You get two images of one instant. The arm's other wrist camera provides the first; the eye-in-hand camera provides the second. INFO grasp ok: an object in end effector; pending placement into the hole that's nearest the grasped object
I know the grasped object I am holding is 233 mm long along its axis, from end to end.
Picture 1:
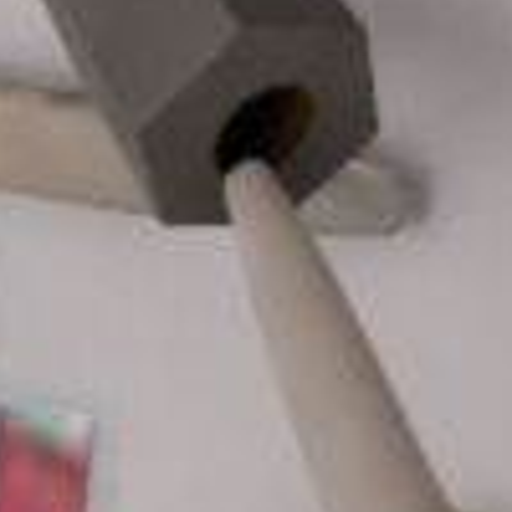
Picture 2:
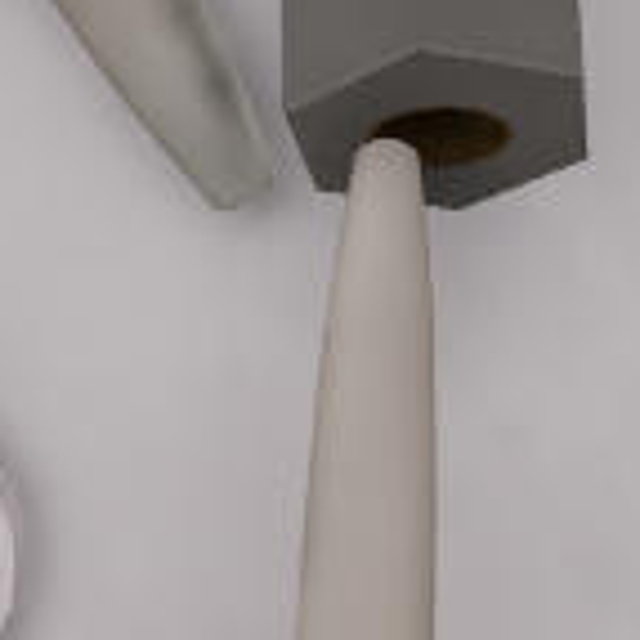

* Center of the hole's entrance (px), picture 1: (263,132)
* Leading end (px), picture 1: (244,173)
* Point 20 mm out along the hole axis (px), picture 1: (328,232)
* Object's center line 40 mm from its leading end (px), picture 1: (340,401)
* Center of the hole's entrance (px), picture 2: (440,137)
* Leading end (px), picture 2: (387,147)
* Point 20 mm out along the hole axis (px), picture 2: (446,295)
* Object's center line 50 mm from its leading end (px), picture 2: (370,542)
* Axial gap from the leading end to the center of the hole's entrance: 1 mm
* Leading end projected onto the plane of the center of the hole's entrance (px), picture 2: (387,138)
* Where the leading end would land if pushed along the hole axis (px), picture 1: (240,167)

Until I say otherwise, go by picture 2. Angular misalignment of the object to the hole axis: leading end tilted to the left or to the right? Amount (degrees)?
Right, 3 degrees

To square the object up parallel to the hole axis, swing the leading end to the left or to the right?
Left

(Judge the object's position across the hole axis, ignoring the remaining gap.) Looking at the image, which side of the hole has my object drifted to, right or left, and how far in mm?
Left, 6 mm

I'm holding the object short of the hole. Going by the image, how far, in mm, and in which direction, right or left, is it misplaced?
6 mm, left

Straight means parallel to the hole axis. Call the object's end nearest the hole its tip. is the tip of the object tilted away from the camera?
yes

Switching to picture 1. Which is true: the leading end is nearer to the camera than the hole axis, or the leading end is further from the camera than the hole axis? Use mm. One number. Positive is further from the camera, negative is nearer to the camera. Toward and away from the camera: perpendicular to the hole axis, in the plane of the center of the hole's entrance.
+4

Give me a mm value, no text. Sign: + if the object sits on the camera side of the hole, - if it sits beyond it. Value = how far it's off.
-4

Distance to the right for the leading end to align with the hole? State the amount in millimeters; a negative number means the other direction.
+5

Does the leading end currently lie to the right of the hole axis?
No
